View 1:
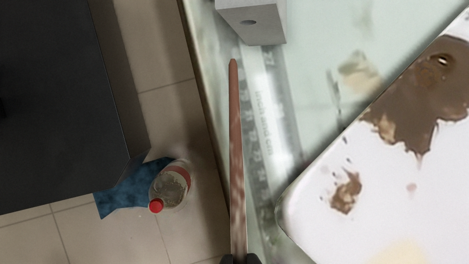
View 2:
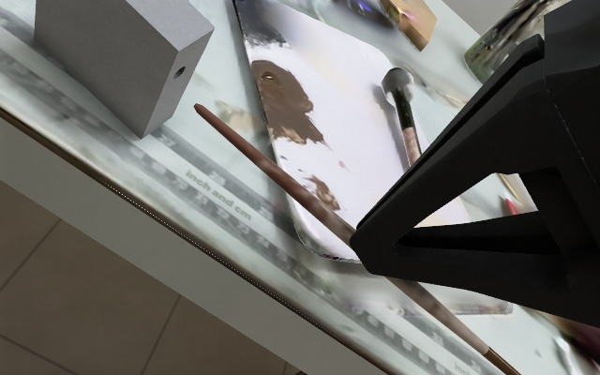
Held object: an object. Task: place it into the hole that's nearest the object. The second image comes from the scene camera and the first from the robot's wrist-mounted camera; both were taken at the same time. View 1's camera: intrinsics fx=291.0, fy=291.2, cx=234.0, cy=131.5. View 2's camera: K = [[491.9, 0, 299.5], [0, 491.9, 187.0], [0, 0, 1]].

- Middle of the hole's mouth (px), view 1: (247, 22)
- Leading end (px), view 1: (232, 58)
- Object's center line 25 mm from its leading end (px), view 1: (235, 130)
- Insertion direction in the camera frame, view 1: [-0.02, -1.00, -0.08]
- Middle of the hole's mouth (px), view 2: (179, 72)
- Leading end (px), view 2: (195, 105)
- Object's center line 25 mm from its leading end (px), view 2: (252, 153)
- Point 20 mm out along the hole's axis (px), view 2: (222, 114)
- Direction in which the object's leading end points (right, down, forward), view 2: [-0.76, -0.65, -0.02]
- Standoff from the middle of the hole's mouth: 12.0 mm
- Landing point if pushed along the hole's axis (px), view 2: (168, 79)
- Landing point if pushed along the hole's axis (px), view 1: (232, 23)
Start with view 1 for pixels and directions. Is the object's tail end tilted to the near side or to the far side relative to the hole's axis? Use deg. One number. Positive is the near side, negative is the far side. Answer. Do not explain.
4
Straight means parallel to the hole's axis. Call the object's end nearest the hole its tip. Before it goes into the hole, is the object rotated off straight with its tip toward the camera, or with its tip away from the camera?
It's rotated with its tip away from the camera.
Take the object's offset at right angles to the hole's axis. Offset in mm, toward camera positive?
-0.8 mm
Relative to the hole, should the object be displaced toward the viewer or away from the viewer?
Toward the viewer
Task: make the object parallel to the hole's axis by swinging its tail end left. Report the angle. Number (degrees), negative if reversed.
1
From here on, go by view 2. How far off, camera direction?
3.7 mm too close to the camera.
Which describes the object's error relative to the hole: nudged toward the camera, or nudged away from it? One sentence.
It's nudged toward the camera.
